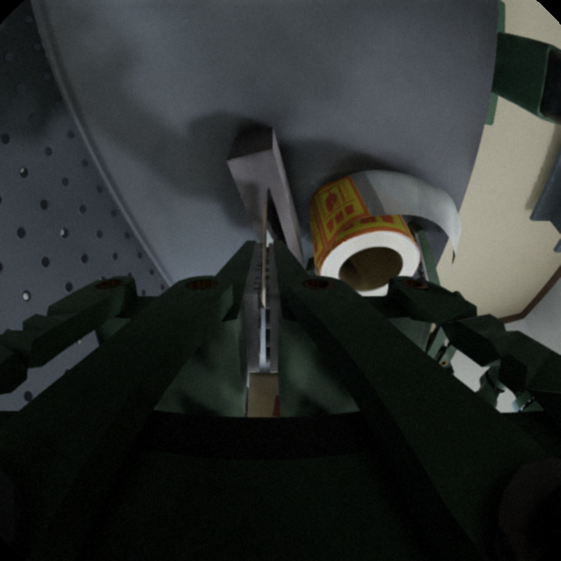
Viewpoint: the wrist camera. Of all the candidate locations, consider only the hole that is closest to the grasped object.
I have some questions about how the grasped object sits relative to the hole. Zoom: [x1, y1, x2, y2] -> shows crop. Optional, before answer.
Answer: [170, 130, 310, 270]
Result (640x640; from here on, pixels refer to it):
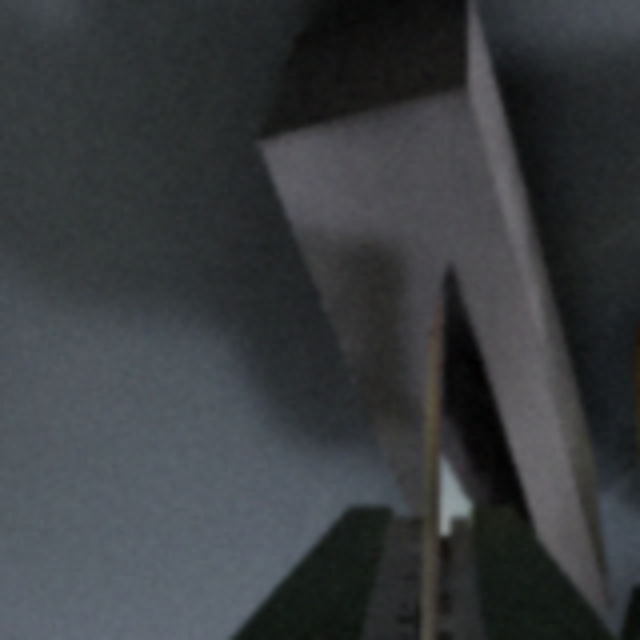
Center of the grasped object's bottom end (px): [469, 448]
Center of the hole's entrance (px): [472, 443]
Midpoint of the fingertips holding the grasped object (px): [430, 623]
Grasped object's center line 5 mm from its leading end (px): [469, 477]
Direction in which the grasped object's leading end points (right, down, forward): [-0.03, -0.84, 0.54]
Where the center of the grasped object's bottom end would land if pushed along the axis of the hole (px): [469, 433]
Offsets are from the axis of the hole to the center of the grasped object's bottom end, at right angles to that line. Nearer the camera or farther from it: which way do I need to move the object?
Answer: Farther from it.
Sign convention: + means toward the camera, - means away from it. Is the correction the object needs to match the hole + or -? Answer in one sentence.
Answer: The correction is -.
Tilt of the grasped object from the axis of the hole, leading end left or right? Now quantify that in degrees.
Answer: 0°
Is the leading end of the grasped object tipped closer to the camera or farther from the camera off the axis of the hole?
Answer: Closer
